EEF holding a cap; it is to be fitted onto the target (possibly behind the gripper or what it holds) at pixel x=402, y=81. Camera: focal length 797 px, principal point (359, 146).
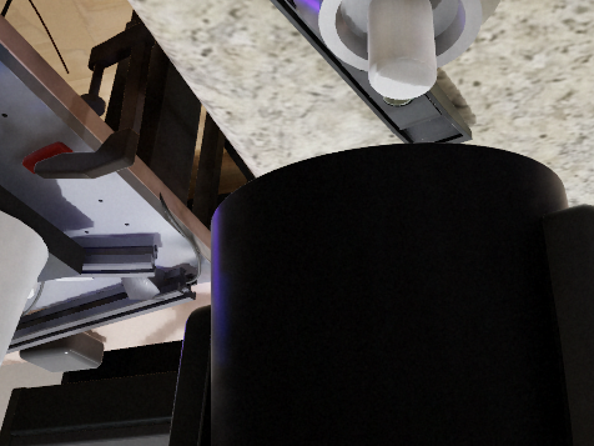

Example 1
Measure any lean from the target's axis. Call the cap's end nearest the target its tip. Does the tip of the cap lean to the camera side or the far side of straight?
It leans to the camera side, by 9°.
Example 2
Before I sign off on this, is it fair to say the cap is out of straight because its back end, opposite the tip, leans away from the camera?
Yes
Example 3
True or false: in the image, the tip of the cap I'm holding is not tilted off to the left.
False
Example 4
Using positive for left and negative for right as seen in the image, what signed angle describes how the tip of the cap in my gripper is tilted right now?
4°
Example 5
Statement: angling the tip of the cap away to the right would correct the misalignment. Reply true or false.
true
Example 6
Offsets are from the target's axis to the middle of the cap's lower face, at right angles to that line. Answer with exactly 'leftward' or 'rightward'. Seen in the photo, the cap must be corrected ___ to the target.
rightward
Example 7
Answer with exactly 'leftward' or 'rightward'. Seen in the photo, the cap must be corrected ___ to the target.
rightward
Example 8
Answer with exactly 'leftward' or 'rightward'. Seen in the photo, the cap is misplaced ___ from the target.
leftward
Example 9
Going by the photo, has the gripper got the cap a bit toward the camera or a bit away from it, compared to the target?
A bit toward the camera, 5 mm.
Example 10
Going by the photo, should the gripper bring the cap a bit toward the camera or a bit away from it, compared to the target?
A bit away from the camera, 5 mm.
